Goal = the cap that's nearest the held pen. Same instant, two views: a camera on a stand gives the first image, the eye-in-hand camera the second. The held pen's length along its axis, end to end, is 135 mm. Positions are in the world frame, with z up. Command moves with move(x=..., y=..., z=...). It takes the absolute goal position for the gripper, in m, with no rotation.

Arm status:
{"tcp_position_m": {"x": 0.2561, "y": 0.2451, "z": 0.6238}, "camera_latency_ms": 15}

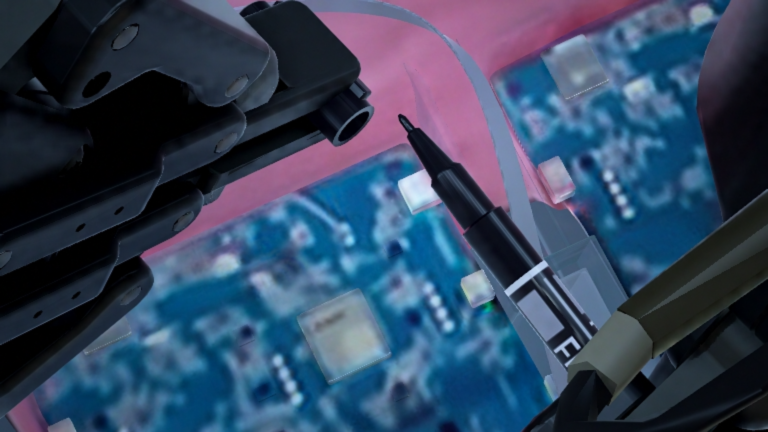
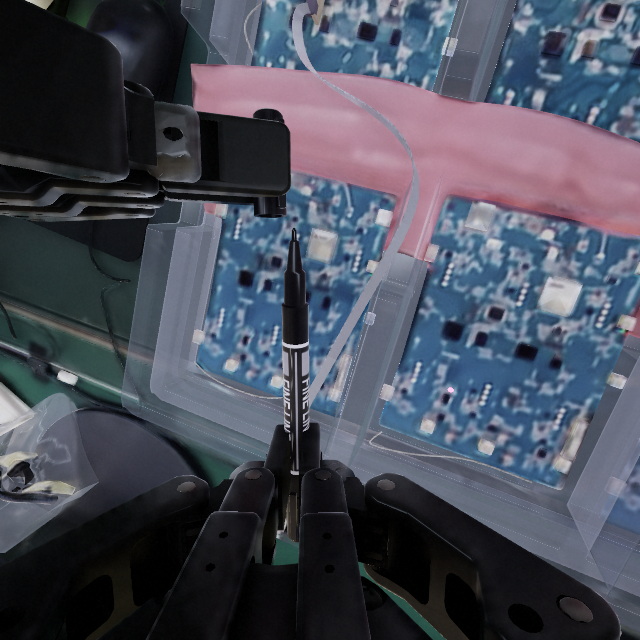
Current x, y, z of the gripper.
{"x": 0.2561, "y": 0.2451, "z": 0.6238}
